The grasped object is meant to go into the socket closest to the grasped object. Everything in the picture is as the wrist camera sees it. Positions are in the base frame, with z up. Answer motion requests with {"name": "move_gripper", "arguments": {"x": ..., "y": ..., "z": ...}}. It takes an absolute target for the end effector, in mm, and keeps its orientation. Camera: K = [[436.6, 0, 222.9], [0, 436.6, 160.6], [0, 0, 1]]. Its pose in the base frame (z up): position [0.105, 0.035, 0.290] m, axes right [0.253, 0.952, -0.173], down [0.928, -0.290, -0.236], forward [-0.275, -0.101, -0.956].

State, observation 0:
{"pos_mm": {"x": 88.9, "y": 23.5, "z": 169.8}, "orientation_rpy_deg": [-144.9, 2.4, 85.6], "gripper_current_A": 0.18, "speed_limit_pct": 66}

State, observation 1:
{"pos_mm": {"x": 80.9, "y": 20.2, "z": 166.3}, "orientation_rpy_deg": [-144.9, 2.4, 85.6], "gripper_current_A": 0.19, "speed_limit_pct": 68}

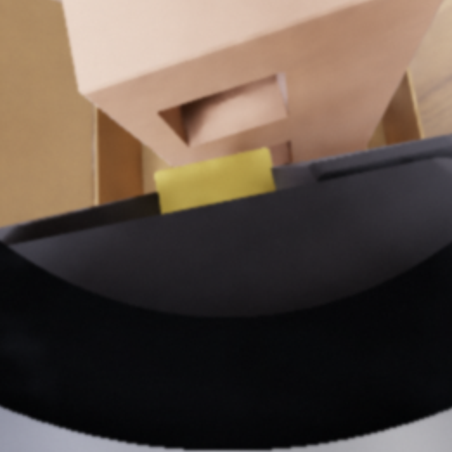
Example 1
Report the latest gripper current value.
0.19 A
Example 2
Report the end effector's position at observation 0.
{"x": 88.9, "y": 23.5, "z": 169.8}
